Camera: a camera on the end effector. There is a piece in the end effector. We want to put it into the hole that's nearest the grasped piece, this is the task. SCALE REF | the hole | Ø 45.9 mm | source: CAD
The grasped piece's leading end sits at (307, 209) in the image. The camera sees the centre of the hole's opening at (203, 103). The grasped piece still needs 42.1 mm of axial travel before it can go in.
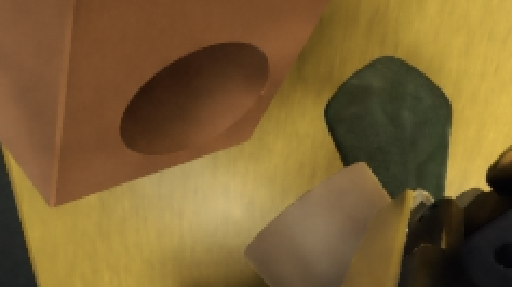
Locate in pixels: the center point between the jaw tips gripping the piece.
(371, 265)
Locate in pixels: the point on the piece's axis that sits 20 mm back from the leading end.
(348, 261)
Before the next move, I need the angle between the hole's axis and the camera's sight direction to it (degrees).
61 deg
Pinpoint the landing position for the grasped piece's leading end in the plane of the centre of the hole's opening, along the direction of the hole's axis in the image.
(223, 107)
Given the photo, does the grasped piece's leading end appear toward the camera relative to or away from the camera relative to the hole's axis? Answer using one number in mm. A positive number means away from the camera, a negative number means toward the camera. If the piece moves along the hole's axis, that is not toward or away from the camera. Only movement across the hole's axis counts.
9.1
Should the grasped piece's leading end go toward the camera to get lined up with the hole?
Yes
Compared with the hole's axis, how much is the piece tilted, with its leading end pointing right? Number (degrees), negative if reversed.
1
